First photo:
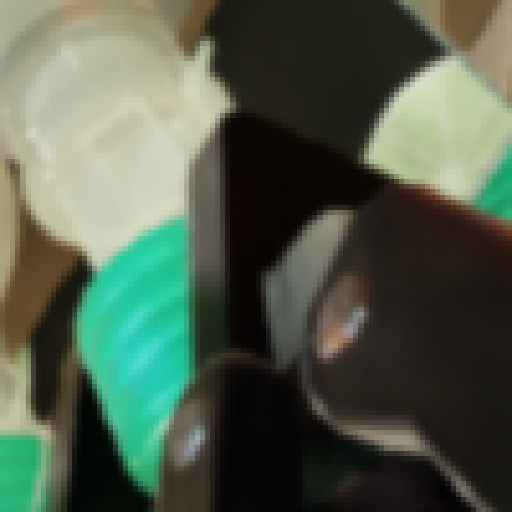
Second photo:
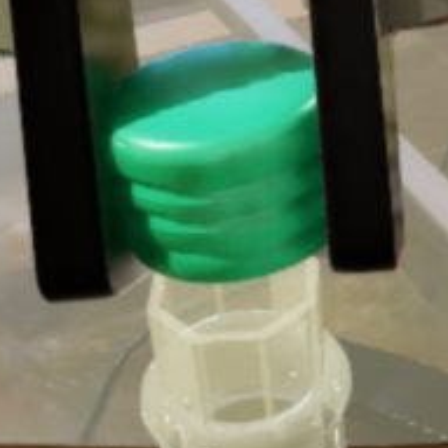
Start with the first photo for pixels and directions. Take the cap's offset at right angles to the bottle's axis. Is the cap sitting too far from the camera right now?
No
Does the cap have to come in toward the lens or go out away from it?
out
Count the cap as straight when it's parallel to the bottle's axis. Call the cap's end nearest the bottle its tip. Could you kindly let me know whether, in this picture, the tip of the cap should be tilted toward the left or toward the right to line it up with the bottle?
The tip should be tilted toward the left.
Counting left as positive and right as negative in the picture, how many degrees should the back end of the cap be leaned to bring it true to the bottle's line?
-6°
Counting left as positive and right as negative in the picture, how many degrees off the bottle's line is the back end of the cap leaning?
6°
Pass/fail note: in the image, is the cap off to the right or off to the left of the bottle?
Off to the left
